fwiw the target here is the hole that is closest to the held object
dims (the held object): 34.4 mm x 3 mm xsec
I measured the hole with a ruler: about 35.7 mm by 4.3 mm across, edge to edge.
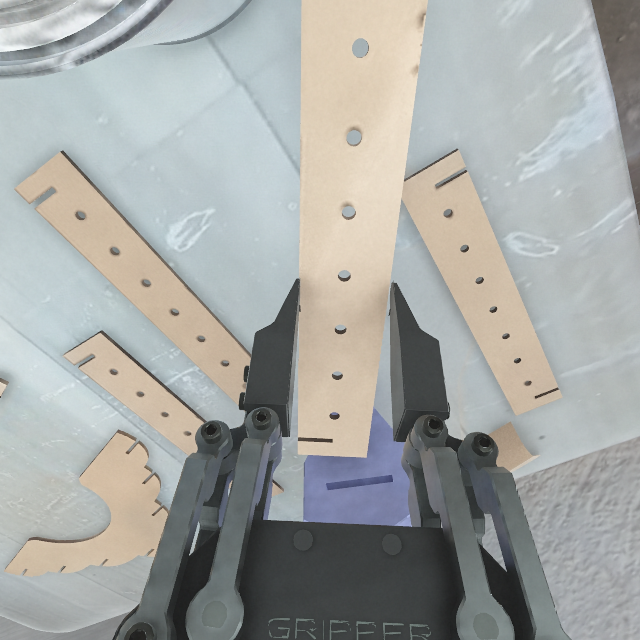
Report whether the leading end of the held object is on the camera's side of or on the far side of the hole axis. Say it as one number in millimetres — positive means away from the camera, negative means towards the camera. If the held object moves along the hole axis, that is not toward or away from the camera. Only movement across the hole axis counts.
2.4
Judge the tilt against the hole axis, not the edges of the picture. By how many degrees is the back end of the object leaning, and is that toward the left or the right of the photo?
12°, toward the right.
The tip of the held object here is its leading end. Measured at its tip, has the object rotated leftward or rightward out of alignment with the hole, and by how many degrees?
Leftward, 12°
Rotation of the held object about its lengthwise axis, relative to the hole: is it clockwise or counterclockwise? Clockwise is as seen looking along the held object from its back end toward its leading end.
Clockwise
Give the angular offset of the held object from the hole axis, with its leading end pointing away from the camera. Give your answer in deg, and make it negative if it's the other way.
-1
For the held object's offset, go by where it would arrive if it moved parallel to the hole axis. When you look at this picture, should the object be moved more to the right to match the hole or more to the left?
right
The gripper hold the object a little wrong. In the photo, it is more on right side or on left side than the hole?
Left side
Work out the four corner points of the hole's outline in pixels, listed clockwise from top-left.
(325, 483), (392, 474), (393, 481), (326, 490)
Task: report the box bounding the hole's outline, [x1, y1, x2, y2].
[325, 474, 393, 490]
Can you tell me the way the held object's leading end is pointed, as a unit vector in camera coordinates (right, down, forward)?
[-0.03, 0.84, 0.54]
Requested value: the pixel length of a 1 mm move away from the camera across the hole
1.7
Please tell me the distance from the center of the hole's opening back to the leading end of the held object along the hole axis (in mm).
25.0
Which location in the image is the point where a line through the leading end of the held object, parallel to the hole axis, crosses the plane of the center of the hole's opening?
(339, 483)
